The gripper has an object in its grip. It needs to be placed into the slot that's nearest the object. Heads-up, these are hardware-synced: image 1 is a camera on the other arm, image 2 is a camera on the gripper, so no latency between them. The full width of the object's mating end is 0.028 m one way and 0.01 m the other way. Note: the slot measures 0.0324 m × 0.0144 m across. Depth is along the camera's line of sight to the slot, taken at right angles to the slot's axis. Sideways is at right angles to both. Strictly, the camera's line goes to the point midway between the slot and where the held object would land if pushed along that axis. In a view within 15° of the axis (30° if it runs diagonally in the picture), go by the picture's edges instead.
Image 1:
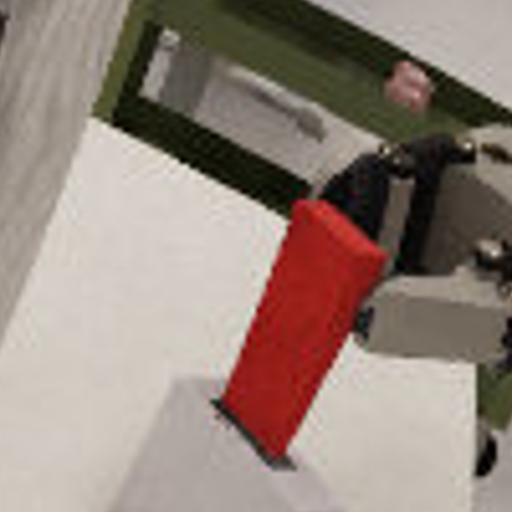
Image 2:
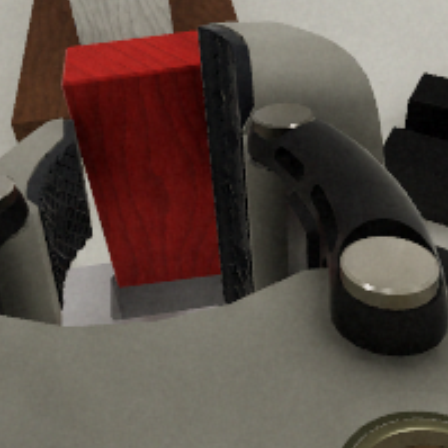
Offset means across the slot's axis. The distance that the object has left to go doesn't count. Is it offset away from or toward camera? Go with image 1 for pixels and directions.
Toward

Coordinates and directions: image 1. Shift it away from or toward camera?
Away

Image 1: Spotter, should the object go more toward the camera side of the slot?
No

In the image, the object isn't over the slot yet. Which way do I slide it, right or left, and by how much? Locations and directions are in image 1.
Right, 1.8 mm

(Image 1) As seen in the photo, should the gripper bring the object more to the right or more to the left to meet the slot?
It should bring it more to the right.

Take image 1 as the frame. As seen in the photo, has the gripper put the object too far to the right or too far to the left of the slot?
It has put it too far to the left.
